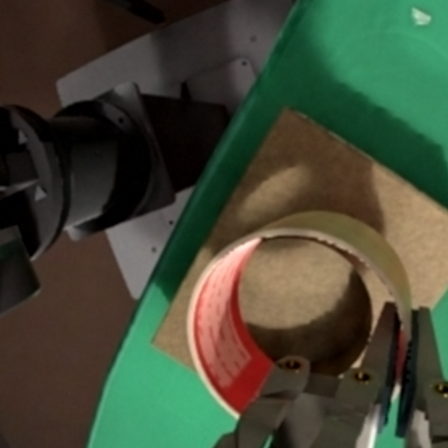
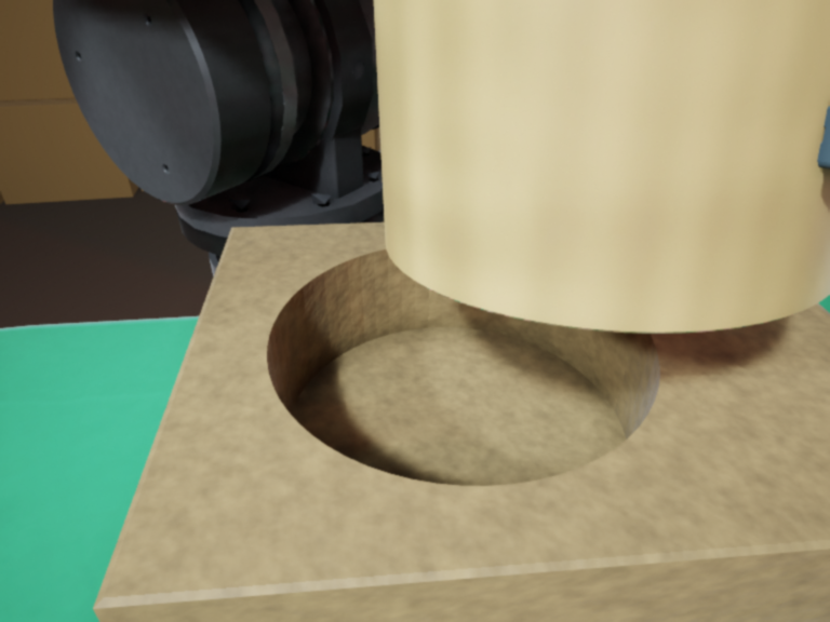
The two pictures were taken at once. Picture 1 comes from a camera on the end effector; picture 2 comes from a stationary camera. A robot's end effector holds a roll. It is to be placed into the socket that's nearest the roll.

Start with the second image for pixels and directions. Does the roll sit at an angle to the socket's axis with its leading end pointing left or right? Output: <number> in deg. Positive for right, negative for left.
4
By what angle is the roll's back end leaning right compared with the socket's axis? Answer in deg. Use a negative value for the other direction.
-4
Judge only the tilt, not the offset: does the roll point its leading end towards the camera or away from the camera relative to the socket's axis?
towards
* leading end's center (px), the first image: (319, 302)
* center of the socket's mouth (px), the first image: (290, 318)
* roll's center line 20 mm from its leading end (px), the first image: (310, 317)
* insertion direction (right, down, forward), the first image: [0.11, -0.29, 0.95]
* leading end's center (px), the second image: (592, 237)
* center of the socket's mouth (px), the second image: (460, 332)
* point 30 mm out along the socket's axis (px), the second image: (468, 207)
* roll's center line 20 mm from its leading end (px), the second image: (603, 132)
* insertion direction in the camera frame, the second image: [-0.01, 0.82, 0.57]
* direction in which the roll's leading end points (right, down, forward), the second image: [0.02, 0.90, 0.44]
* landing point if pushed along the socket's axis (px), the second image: (572, 336)
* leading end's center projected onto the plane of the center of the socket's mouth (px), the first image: (322, 284)
